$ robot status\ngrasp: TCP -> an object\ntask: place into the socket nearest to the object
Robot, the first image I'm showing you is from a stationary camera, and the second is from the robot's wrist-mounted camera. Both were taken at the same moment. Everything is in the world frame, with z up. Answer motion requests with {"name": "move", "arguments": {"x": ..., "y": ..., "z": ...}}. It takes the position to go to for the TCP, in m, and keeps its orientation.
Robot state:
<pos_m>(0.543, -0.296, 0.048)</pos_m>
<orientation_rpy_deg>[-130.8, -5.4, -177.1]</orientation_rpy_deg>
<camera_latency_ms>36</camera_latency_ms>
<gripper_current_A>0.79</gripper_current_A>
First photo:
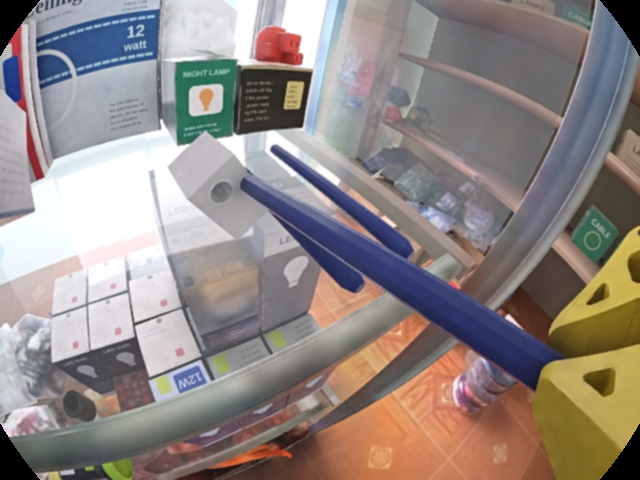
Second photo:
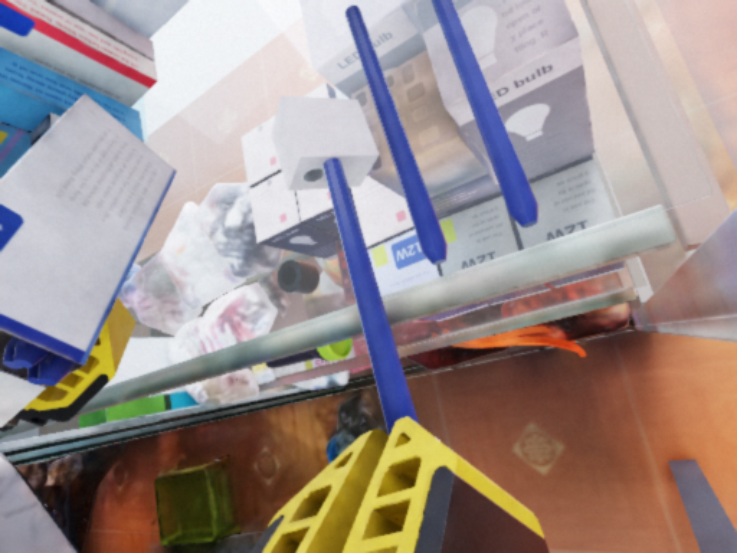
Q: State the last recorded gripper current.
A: 0.79 A
